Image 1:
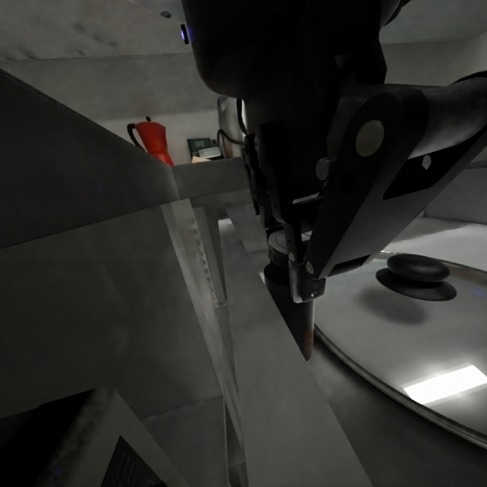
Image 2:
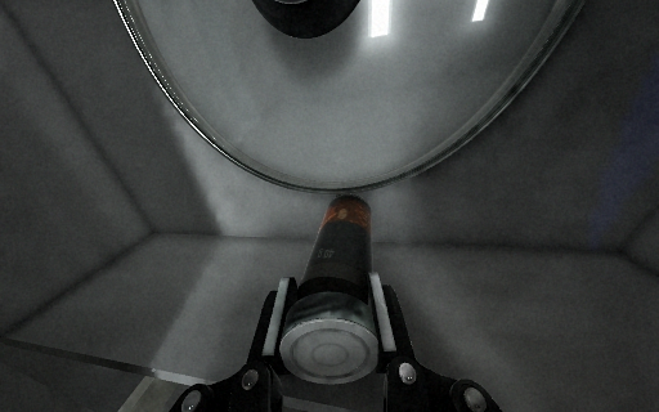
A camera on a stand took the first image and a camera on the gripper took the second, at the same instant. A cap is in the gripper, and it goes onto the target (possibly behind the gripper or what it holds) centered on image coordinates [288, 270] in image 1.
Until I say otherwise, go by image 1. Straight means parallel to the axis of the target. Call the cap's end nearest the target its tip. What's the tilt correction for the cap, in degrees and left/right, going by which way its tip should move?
10° right
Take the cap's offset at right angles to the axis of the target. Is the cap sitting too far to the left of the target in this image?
No
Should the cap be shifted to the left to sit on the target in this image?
Yes
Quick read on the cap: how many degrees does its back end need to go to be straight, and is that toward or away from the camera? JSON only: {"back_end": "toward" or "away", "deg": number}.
{"back_end": "away", "deg": 6}
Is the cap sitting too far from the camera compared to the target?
Yes
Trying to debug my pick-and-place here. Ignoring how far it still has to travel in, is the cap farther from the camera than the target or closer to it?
Farther
